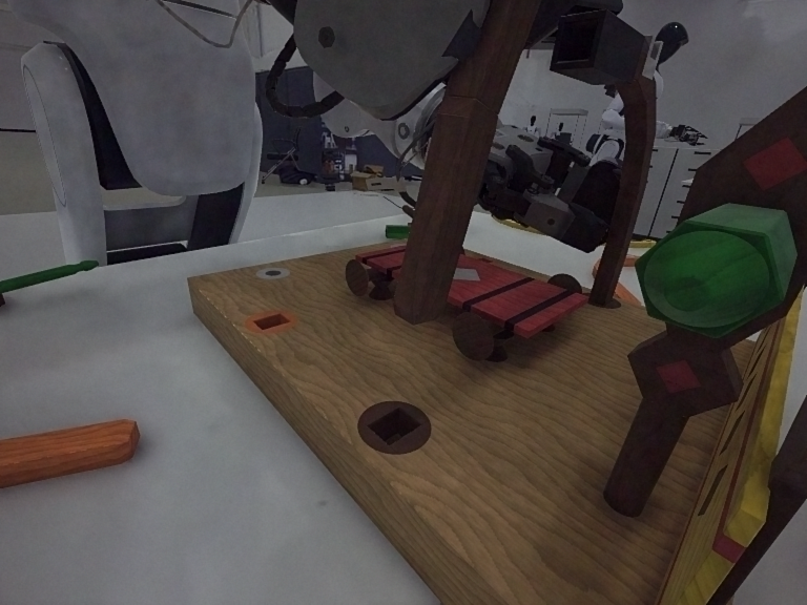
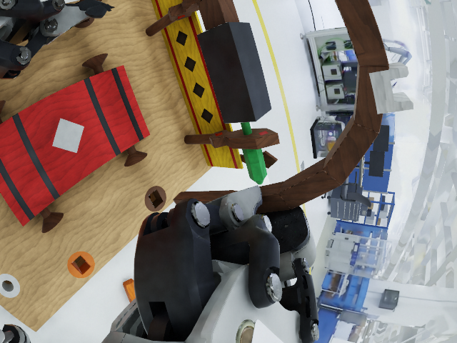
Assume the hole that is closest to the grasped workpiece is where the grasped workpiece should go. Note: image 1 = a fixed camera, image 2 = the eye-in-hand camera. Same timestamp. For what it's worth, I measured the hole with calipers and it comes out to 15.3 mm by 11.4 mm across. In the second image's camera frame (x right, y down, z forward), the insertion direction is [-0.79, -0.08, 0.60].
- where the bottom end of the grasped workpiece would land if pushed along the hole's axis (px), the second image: [152, 194]

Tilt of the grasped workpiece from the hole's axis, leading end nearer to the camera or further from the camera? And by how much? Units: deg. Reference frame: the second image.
further, 5°

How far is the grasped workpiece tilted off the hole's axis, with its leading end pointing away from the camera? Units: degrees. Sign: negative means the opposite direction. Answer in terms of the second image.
5

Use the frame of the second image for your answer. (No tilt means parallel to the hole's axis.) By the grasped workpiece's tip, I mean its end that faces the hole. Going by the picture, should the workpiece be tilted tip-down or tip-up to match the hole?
tip-up

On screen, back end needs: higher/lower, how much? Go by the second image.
Lower, 8°
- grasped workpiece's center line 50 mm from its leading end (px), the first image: [455, 165]
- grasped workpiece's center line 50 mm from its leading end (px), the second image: [221, 203]

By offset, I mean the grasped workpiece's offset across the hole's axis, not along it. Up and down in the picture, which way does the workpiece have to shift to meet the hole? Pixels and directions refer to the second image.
Down

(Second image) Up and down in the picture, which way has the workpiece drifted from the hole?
Up
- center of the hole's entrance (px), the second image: [155, 198]
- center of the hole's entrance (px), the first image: [394, 425]
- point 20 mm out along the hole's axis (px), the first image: [397, 382]

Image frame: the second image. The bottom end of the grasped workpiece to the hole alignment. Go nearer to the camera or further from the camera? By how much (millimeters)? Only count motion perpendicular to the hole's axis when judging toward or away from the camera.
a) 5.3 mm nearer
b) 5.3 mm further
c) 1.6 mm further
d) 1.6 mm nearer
b

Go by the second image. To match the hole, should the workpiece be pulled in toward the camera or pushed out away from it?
Pushed out
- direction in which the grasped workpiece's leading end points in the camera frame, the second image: [-0.77, 0.09, 0.63]
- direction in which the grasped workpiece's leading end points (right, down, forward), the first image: [-0.22, 0.91, 0.35]
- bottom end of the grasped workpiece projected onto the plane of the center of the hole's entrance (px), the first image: [407, 417]
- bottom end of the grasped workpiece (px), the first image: [415, 317]
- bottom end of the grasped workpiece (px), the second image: [179, 201]

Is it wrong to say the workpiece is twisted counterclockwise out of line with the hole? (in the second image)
No

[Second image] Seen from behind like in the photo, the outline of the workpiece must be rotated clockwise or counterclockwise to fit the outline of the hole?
clockwise

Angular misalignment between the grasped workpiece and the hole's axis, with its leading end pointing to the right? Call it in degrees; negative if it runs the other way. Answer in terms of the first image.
-9
